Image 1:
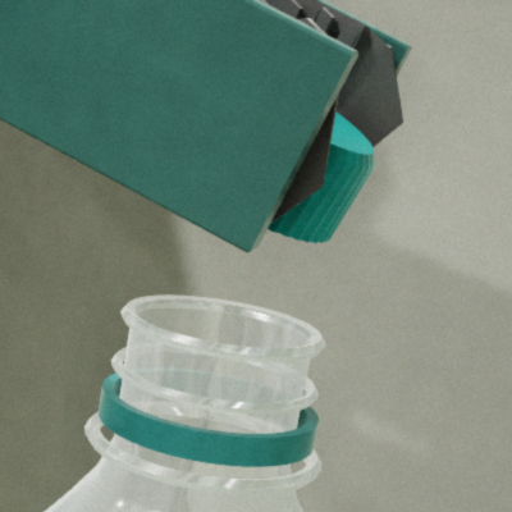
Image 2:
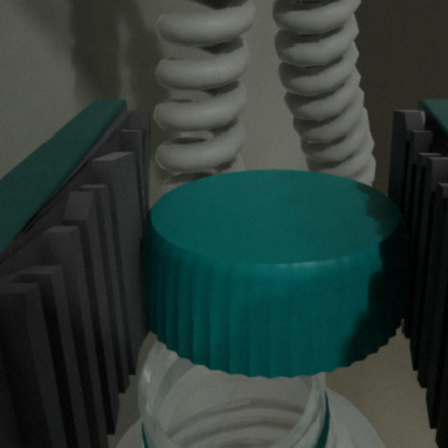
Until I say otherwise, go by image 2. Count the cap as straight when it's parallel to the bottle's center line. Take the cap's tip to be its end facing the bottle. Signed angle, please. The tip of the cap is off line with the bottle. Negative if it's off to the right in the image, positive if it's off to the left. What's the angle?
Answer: 3.4°

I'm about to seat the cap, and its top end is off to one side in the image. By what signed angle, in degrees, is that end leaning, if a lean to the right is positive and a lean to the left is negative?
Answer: 3.4°

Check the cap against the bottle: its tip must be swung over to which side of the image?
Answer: Right

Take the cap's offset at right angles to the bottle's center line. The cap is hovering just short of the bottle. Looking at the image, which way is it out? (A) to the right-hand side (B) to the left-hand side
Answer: A

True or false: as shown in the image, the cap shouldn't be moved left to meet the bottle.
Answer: False

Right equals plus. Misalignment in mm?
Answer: 7 mm

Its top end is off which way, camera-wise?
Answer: Away from the camera.

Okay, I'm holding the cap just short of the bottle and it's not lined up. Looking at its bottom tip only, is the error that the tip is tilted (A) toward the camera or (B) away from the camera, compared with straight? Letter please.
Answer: A

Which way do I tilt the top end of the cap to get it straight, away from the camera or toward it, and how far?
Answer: Toward the camera, 22.3 degrees

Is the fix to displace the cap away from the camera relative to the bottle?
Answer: Yes

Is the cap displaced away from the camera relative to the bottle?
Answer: No
